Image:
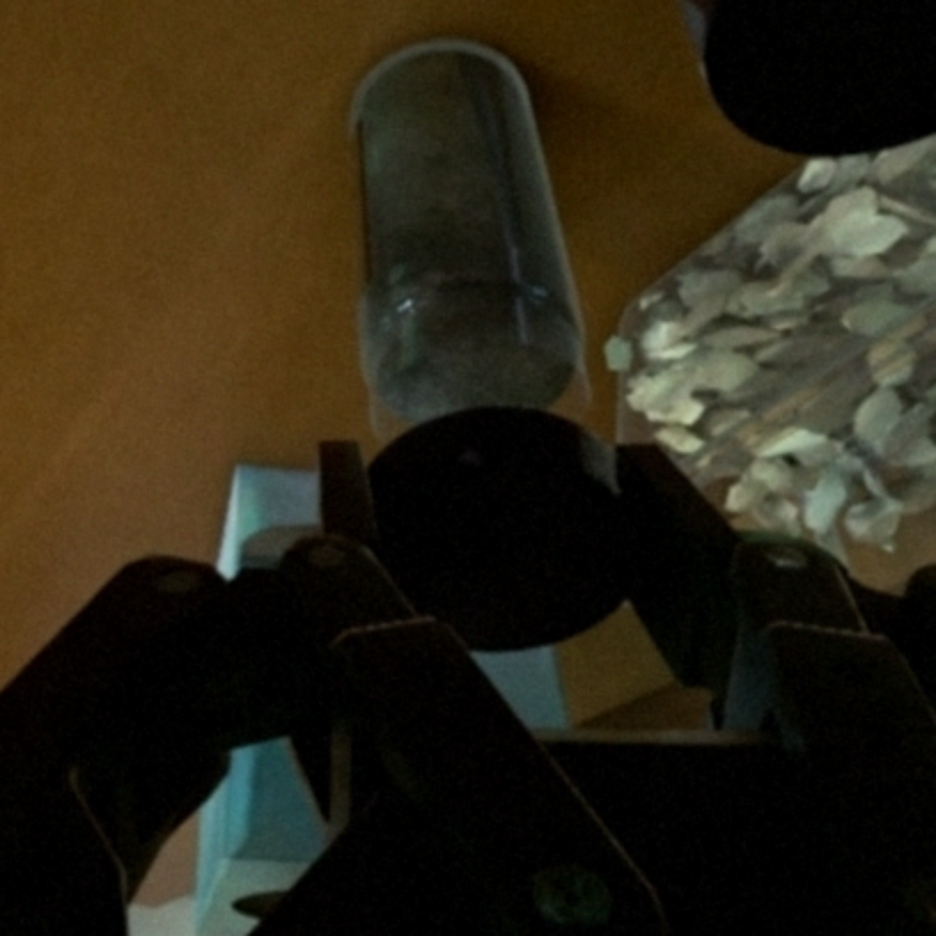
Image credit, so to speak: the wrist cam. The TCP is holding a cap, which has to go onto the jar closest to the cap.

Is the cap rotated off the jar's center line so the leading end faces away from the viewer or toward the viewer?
Away
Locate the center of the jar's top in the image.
(474, 377)
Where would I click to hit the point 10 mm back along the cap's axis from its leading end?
(496, 553)
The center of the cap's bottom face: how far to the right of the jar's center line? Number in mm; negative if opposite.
-0.5
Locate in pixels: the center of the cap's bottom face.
(489, 507)
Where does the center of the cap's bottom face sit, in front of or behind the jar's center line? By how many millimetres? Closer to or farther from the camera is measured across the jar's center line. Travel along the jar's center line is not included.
In front, 2.1 mm
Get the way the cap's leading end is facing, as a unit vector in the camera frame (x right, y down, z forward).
[0.07, -0.61, 0.79]
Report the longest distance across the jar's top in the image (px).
199 px
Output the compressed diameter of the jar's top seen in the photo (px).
121 px
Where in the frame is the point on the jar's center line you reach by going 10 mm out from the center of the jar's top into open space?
(480, 420)
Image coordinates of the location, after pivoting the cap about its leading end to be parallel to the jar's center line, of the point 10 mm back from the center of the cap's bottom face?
(497, 561)
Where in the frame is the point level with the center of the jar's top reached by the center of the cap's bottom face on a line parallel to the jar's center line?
(470, 370)
